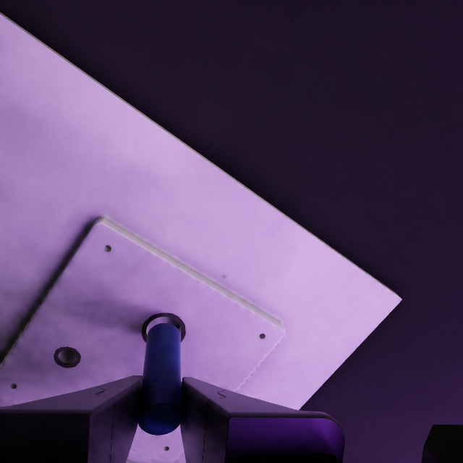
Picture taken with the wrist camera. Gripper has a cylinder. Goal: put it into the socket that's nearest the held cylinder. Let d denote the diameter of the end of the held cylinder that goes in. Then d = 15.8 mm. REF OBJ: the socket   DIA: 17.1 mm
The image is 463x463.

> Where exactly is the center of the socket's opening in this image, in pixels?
x=163, y=331
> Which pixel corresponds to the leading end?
x=164, y=336
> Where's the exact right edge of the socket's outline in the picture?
x=181, y=331
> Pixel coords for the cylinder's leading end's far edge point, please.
x=163, y=349
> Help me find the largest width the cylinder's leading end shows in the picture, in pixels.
34 px
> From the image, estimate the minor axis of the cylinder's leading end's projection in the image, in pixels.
27 px
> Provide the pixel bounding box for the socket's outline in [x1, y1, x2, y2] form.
[146, 316, 181, 345]
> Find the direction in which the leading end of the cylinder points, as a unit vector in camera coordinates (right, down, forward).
[-0.13, -0.37, 0.92]
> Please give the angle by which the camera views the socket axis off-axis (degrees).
35°
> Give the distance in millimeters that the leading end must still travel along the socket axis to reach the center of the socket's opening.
7.7 mm
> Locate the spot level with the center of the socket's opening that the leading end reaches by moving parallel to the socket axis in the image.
x=164, y=326
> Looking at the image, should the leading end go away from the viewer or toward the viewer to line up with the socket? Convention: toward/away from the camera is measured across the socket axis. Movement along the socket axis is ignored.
Away
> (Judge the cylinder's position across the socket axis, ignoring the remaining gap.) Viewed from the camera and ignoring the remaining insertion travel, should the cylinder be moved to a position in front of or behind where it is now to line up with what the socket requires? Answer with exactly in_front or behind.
behind
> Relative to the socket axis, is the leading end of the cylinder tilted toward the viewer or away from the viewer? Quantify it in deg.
Toward, 1°
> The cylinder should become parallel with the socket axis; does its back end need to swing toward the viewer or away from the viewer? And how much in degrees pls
Toward, 1°
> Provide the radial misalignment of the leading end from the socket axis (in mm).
2.7 mm
